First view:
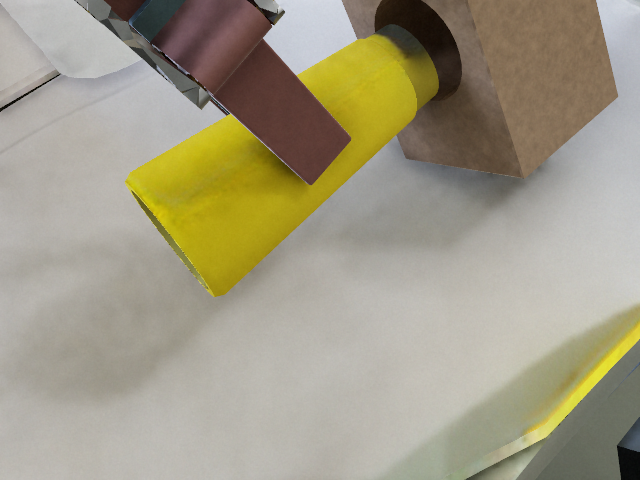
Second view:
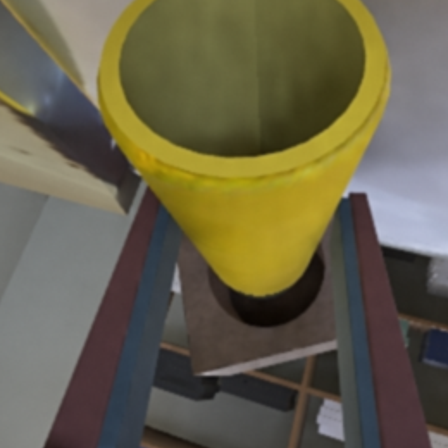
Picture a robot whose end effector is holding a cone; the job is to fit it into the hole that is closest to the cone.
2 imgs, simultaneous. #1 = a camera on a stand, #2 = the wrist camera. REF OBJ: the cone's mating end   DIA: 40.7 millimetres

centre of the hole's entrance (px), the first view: [416, 49]
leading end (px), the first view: [409, 61]
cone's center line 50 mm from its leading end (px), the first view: [307, 137]
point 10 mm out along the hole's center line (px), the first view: [398, 62]
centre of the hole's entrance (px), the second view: [265, 264]
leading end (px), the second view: [261, 254]
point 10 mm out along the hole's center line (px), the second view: [261, 258]
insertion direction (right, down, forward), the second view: [0.15, 0.43, 0.89]
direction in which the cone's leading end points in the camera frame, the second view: [0.04, 0.52, 0.85]
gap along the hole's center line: 5.4 mm
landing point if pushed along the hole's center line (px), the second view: [263, 258]
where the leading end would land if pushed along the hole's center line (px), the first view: [418, 55]
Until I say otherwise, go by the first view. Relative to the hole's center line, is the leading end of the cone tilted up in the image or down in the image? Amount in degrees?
up, 1°
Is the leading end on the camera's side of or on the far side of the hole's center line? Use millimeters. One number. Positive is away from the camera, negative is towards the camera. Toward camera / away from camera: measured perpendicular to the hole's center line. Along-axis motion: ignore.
0.7
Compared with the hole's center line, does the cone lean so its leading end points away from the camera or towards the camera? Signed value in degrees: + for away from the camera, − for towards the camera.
-9
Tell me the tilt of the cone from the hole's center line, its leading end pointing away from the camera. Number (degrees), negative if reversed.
-9
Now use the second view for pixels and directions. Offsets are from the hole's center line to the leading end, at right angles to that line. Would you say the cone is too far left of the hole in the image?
Yes
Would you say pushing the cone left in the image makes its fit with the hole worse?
Yes
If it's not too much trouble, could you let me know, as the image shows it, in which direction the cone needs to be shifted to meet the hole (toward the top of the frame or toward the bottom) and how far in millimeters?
Toward the bottom of the frame, 2.3 mm
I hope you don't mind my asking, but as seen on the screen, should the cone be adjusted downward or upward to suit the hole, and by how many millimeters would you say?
Downward, 2.3 mm
